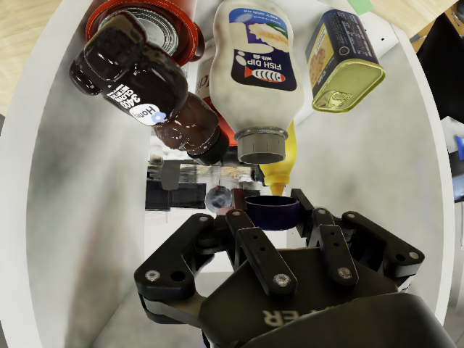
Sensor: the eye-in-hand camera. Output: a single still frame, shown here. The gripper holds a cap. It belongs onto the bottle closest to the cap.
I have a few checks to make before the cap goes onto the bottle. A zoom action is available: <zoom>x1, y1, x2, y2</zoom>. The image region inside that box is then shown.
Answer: <zoom>200, 150, 320, 270</zoom>
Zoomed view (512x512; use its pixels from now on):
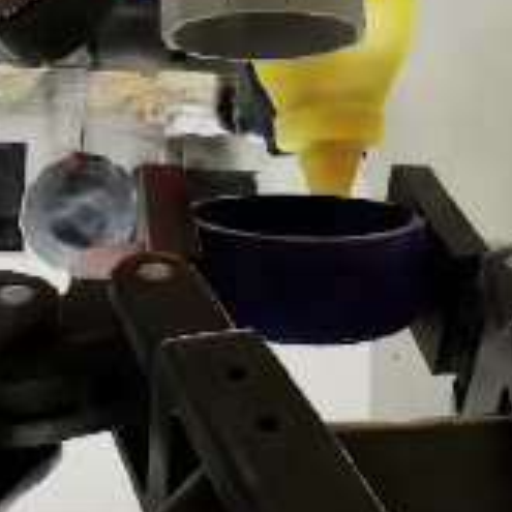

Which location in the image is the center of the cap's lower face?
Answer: (302, 211)

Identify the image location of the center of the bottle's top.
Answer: (264, 38)

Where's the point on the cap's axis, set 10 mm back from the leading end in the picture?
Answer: (299, 270)

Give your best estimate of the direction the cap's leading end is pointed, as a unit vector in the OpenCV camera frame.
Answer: [0.02, -1.00, -0.08]

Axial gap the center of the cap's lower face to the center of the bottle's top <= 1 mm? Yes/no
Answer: No

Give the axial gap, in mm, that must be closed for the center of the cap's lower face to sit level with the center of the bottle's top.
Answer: 29.4 mm

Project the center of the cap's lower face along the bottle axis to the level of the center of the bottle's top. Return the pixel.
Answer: (298, 37)

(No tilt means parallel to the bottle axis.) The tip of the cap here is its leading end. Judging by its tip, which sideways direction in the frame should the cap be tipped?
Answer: Left

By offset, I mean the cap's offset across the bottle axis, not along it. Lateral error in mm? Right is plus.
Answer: 5.9 mm

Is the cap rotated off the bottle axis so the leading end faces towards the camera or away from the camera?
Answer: Towards

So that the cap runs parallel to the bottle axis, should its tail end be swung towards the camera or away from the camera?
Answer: Towards

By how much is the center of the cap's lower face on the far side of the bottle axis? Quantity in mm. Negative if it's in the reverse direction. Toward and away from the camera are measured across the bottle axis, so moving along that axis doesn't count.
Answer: 0.0

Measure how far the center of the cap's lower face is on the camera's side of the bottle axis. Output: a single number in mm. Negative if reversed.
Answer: 0.0
